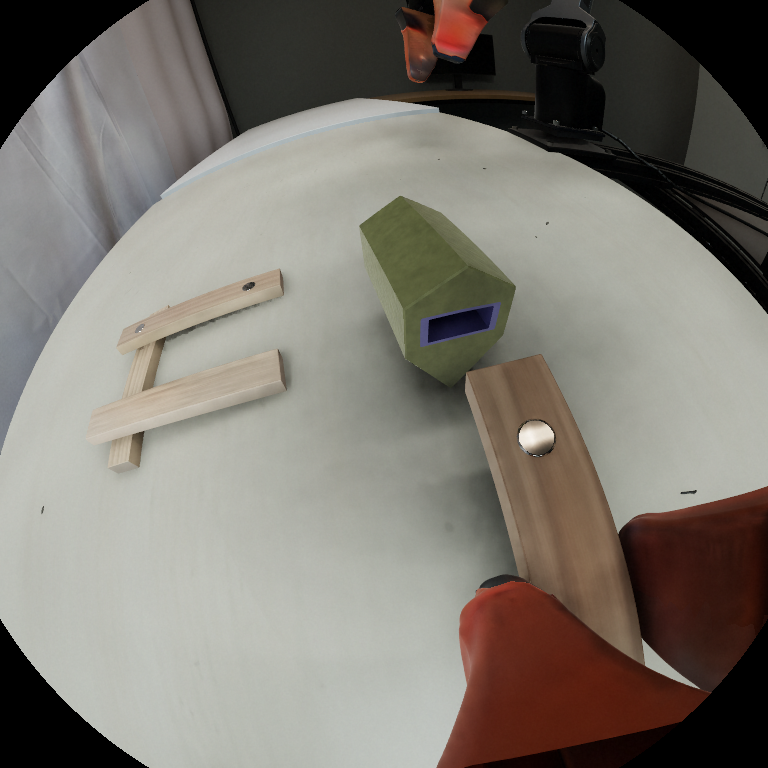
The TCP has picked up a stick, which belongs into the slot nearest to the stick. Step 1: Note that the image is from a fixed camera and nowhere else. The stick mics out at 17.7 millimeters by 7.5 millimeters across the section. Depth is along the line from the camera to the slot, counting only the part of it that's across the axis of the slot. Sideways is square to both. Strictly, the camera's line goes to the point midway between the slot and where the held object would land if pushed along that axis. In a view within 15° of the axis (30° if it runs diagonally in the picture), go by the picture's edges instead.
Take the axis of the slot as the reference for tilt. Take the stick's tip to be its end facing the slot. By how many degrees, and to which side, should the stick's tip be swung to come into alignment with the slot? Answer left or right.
6 degrees, left

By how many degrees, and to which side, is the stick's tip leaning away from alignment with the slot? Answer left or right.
6 degrees, right

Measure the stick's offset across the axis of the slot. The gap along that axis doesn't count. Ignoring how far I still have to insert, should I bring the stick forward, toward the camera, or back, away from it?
I should bring it back.

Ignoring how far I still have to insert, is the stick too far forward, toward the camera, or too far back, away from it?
It's too far forward.

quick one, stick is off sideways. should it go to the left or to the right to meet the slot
to the left

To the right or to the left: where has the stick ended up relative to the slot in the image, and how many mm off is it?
To the right, 2.4 mm

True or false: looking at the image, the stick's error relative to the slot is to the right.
True

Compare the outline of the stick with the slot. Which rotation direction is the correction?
Clockwise

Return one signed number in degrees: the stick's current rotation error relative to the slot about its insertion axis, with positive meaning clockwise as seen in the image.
-6
